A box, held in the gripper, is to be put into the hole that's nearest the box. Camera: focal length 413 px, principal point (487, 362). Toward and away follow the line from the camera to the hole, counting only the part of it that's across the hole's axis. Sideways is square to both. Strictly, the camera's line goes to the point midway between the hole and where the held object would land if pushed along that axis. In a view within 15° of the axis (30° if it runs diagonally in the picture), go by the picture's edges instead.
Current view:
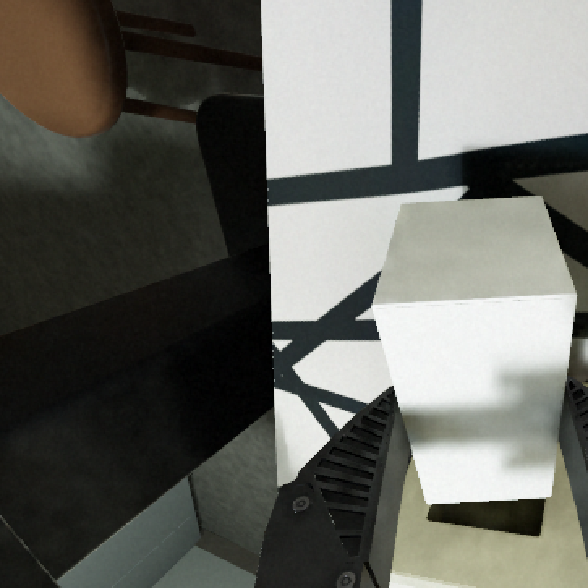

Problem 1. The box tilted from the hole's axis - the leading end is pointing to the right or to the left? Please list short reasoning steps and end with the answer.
Leading end at (486, 437)
50 mm back along its center line: (481, 369)
If it were straight, that would be at (457, 379)
The difference has a component of 25.7 px to the right
At about 2.27 px/mm, that's 25.7 / 2.27 = 11.3 mm
Its back end leans asin(11.3 / 50) = 13° that way, so its leading end points to the left
So: Left
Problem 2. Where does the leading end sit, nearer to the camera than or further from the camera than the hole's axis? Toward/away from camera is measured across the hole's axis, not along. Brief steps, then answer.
Leading end at (486, 437), hole at (495, 459)
Gap along the axis ≈ 19.8 mm
Pushed straight in, it lands at (494, 455)
Its miss has a component of 3.9 px further from the camera
Scale that way ≈ 1.56 px/mm
Offset = 3.9 / 1.56 = 2.5 mm
So: Further
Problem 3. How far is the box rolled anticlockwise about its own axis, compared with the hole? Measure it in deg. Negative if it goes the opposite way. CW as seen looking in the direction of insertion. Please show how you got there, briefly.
Across its leading end, its midline runs from (430, 440) to (541, 434)
Matched to the hole, that would run from (433, 428) to (540, 447)
So it's rolled about 16° anticlockwise
So: 16
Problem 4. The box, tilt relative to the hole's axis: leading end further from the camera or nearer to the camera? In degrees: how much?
Nearer, 1 degree
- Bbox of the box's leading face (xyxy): [426, 384, 551, 505]
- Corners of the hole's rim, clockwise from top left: (462, 401), (558, 405), (540, 537), (425, 520)
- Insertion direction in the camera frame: [0.24, 0.64, 0.73]
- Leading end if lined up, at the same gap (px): (487, 441)
